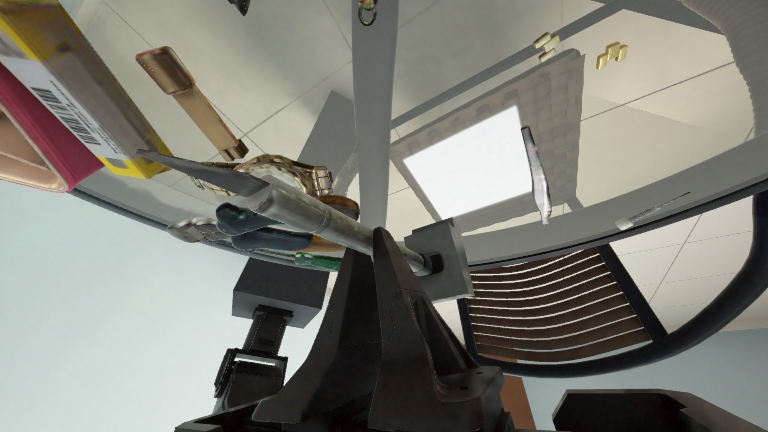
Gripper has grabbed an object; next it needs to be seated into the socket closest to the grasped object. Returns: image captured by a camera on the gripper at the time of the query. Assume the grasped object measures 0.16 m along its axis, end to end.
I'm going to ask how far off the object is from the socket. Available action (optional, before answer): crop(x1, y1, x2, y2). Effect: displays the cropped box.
crop(350, 200, 450, 300)
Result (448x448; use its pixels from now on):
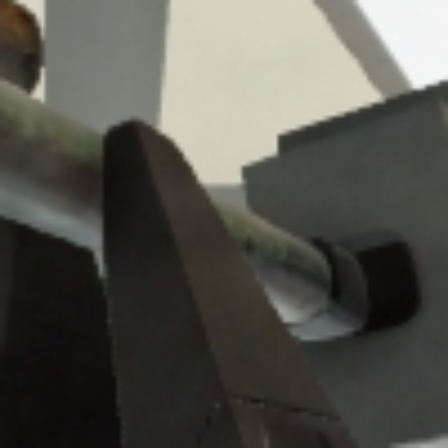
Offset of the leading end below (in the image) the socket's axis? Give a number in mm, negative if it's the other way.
4.9
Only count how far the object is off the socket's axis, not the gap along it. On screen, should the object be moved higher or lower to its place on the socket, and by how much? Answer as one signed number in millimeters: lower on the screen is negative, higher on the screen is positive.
+4.9 mm
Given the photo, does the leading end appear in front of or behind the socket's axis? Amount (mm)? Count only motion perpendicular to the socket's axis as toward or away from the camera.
4.1 mm behind
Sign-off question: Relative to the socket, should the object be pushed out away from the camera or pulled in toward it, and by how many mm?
In toward the camera, 4.1 mm
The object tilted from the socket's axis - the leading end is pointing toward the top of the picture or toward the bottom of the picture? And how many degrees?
1° down
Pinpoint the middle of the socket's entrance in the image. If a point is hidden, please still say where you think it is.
(365, 282)
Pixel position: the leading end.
(328, 297)
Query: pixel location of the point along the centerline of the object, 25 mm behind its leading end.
(264, 268)
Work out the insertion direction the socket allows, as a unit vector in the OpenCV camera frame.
[0.52, 0.33, 0.79]
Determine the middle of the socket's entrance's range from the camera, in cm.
18.4 cm
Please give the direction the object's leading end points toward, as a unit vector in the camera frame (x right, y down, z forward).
[0.52, 0.34, 0.78]
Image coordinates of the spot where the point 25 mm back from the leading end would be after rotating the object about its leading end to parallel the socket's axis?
(265, 272)
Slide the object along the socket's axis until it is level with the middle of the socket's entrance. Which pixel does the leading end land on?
(333, 300)
